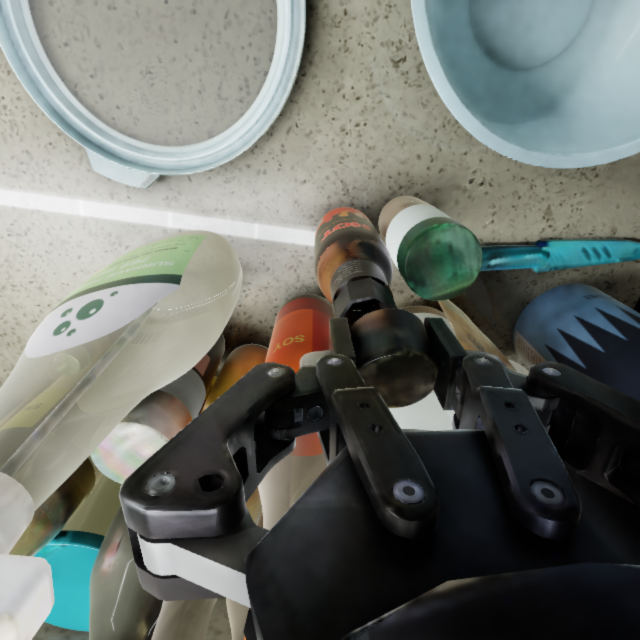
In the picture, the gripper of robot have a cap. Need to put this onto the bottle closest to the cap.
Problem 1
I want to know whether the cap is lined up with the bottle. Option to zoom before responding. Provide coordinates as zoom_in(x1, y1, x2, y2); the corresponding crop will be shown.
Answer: zoom_in(310, 250, 460, 400)
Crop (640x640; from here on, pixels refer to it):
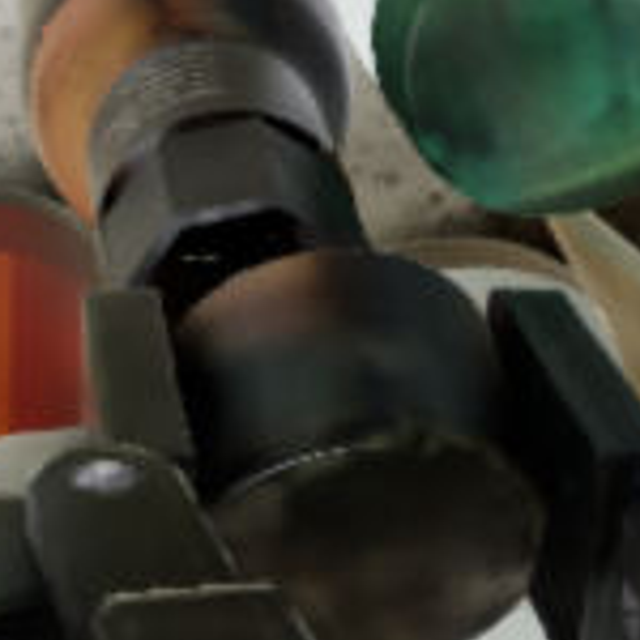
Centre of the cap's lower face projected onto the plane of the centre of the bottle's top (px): [315, 352]
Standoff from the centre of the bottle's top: 5.3 mm
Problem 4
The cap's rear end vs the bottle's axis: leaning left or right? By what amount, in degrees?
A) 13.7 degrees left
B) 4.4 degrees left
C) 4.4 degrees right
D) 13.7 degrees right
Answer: B
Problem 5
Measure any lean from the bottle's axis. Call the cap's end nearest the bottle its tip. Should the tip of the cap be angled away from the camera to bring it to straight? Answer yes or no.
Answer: yes
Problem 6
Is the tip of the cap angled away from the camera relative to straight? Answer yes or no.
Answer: no
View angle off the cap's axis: 44.9 degrees
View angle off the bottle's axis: 27.6 degrees
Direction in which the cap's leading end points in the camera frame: [-0.01, -0.66, 0.75]
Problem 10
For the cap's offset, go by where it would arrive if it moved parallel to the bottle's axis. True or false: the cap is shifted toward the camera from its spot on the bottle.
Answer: False
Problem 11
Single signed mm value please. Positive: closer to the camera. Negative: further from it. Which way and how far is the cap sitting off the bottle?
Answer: -5.8
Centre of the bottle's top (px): [251, 319]
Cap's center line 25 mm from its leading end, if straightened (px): [368, 514]
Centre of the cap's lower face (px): [323, 376]
